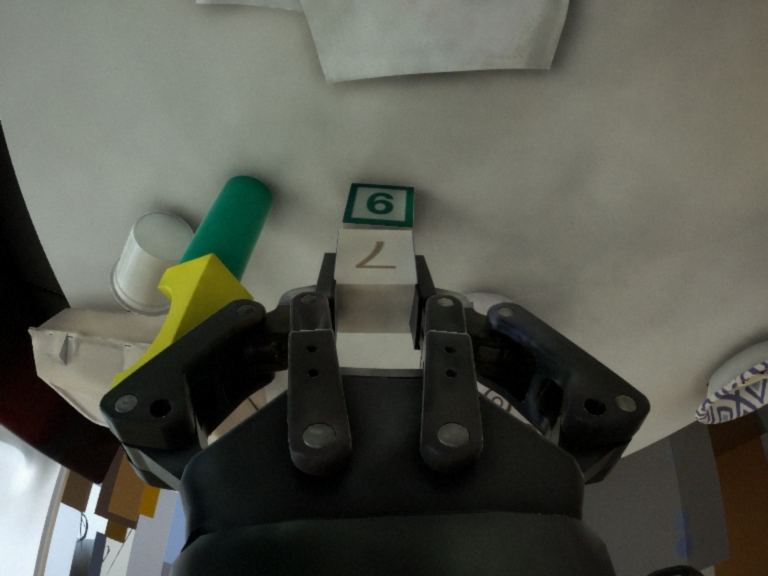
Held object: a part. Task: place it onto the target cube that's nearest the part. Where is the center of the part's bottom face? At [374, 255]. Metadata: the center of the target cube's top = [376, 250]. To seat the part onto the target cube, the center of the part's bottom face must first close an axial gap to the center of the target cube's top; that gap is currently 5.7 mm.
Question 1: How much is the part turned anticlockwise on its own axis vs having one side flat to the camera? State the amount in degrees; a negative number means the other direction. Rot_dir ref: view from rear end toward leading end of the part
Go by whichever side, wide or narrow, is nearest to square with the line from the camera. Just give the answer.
-1
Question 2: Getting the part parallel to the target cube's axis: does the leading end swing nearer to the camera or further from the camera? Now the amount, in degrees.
nearer, 2°
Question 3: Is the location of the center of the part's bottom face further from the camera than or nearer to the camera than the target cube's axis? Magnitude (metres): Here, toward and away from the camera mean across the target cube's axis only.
nearer, 0.0024 m
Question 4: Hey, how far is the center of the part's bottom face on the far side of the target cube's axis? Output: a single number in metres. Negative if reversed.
-0.0024
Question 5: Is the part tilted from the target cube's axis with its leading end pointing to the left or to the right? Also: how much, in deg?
left, 5°
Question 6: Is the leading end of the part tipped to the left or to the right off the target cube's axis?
left
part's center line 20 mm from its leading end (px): [374, 290]
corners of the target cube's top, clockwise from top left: [341, 222], [413, 227], [408, 276], [344, 271]
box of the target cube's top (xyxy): [341, 222, 413, 276]
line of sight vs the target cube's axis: 44°
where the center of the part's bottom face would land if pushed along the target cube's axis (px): [376, 246]
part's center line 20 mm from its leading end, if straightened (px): [370, 291]
